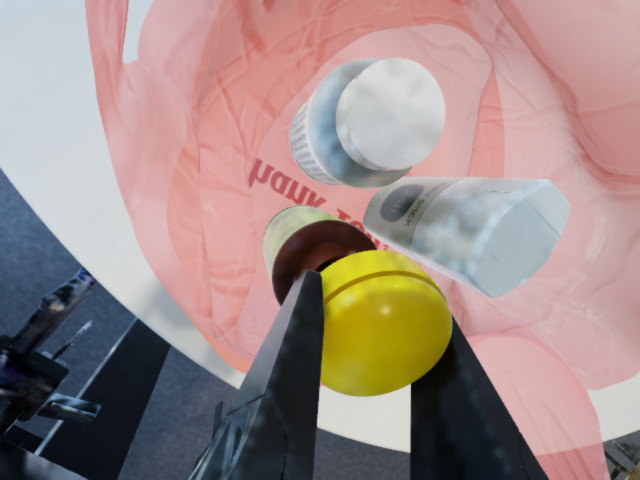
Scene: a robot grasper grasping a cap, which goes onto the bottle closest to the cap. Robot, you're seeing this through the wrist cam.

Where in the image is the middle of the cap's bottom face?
[365, 309]

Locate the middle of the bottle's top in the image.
[345, 296]

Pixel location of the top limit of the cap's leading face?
[374, 250]

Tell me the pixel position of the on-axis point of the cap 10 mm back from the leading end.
[377, 333]

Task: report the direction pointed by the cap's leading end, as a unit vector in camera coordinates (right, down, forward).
[-0.19, -0.46, 0.87]

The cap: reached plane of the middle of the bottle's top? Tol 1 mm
no

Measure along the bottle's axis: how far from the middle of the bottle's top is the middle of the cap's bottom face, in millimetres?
26.3 mm

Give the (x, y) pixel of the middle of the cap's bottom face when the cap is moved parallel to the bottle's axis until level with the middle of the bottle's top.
[341, 282]

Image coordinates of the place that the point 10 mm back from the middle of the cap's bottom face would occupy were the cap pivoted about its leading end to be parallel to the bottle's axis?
[378, 323]

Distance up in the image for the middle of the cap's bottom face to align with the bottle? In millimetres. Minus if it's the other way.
-5.4

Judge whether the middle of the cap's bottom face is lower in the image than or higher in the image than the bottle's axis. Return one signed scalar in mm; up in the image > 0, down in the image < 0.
5.4

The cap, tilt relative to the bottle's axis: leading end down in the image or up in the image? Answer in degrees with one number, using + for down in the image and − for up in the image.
-17

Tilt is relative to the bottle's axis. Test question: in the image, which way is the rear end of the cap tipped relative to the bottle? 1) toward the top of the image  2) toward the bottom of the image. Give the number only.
2

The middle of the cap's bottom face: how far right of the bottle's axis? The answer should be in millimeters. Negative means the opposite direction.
-1.5

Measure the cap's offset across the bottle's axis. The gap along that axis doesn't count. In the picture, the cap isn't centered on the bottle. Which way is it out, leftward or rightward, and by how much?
Leftward, 1.5 mm
